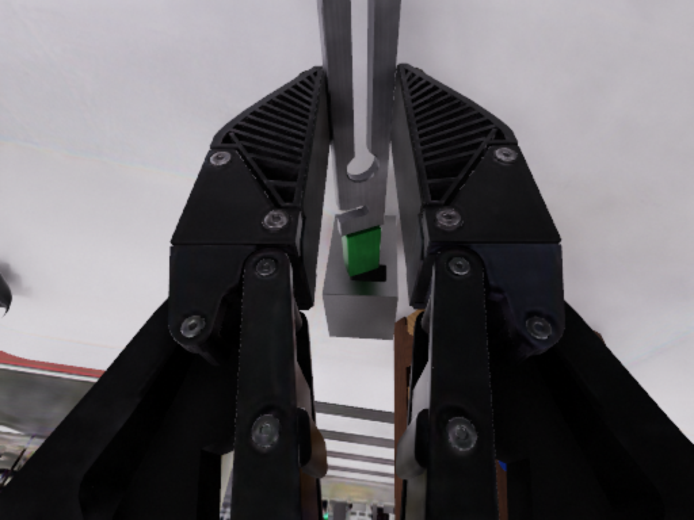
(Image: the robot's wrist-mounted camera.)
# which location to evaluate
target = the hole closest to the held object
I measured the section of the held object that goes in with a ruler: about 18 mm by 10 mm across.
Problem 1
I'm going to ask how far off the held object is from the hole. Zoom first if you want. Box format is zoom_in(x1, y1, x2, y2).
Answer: zoom_in(260, 140, 430, 310)
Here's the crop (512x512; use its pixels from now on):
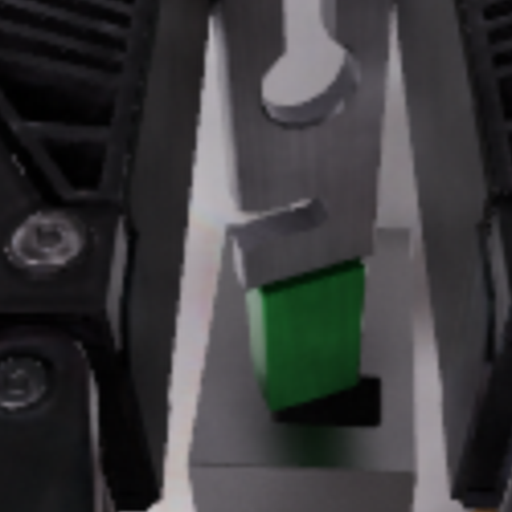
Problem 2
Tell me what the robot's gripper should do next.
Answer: Swing the held object's tail end 7° away from the camera, pivoting on its leading end. Roll it 24° clockwise, as seen from its tail end. Shift the held object 4 mm right and 2 mm toward the camera. Then guide it straight in.
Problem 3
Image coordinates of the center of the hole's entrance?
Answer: x=327, y=399
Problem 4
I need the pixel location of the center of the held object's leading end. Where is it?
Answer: x=305, y=380
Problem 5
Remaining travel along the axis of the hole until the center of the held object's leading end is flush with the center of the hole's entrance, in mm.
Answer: 4 mm
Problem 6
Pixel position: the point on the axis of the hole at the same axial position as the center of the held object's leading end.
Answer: x=327, y=386
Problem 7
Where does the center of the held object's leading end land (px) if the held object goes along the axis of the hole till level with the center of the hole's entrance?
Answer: x=306, y=392
